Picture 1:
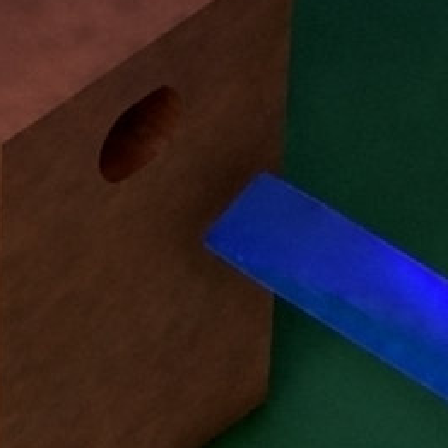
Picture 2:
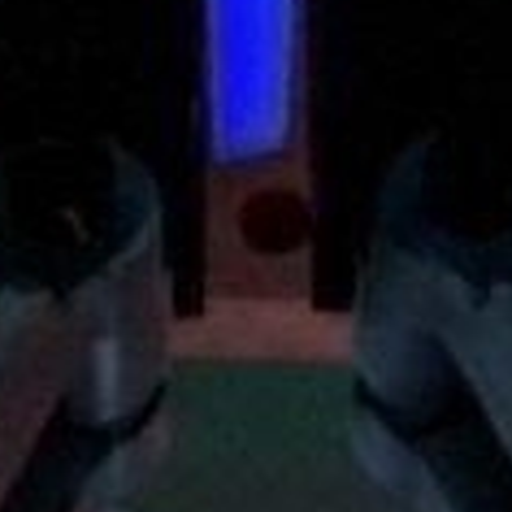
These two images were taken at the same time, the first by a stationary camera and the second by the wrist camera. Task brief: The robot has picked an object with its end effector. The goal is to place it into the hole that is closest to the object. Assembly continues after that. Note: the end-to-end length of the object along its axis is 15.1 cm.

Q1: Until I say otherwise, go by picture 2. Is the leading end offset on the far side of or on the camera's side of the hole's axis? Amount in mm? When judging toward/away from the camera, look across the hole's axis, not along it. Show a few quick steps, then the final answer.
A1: Picture 2: leading end at (249, 152), hole at (275, 220)
Picture 1: leading end at (232, 206), hole at (140, 134)
Let g be the gap along the axis, d the offset away from picture 2's camera, and s the offset to the right in picture 2
s ≈ -5.9 mm
In picture 2 it looks 6.9 mm out along the axis: 0.37 g + 0.93 d + 0.03 s = 6.9
In picture 1 it looks 9.7 mm out along the axis: 0.88 g + 0.3 d - 0.37 s = 9.7
Solving: g = 6.9 mm, d = 4.9 mm
Final answer: far side, 4.9 mm
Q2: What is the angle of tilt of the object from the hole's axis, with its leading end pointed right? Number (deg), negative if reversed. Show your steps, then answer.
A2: Leading end at (249, 152)
30 mm back along its center line: (249, 49)
If it were straight, that would be at (280, 47)
The difference has a component of 28.9 px left
At about 9.13 px/mm, that's 28.9 / 9.13 = 3.2 mm
Its back end leans asin(3.2 / 30) = 6° that way, so its leading end points right
Final answer: 6
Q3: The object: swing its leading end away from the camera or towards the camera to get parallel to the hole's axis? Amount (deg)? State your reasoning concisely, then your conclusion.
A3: Leading end at (249, 152)
30 mm back along its center line: (249, 49)
If it were straight, that would be at (280, 47)
The difference has a component of 10.2 px towards the camera
At about 8.13 px/mm, that's 10.2 / 8.13 = 1.3 mm
Its back end leans asin(1.3 / 30) = 2° that way, so its leading end points away from the camera
Final answer: towards, 2 degrees
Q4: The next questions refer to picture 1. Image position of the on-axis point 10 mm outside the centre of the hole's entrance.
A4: (225, 200)
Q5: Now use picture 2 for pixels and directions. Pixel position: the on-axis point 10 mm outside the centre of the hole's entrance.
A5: (286, 192)
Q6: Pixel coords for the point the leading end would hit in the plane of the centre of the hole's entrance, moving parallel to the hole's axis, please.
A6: (242, 173)
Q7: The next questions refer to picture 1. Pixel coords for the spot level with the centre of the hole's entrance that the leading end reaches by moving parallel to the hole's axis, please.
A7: (174, 161)
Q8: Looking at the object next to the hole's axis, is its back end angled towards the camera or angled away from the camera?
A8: away
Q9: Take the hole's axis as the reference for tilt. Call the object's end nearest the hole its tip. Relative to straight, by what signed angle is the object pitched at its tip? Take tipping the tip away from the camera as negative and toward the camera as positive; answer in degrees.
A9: +3°
